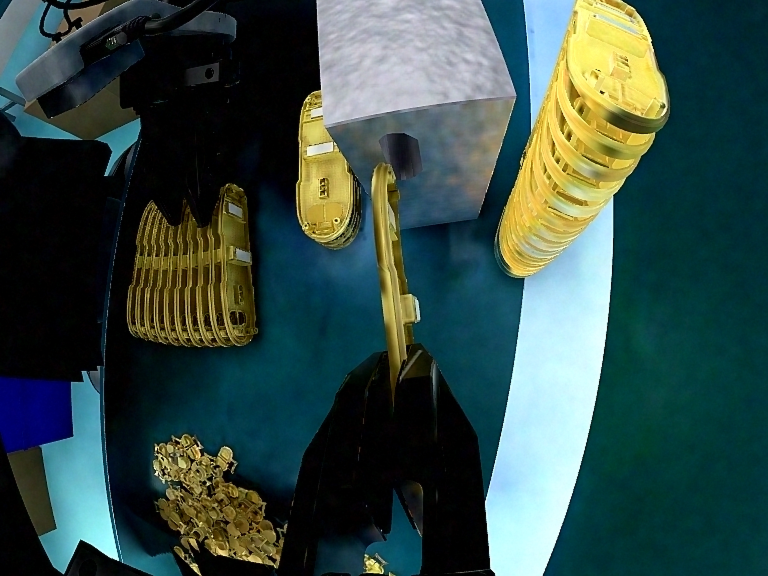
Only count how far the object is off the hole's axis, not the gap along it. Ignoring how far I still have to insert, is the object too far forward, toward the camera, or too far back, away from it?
It's too far back.

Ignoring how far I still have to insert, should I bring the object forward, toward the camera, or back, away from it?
I should bring it forward.

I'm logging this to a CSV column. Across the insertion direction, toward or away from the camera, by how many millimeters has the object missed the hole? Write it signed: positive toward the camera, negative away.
-1.7

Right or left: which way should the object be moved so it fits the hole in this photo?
right
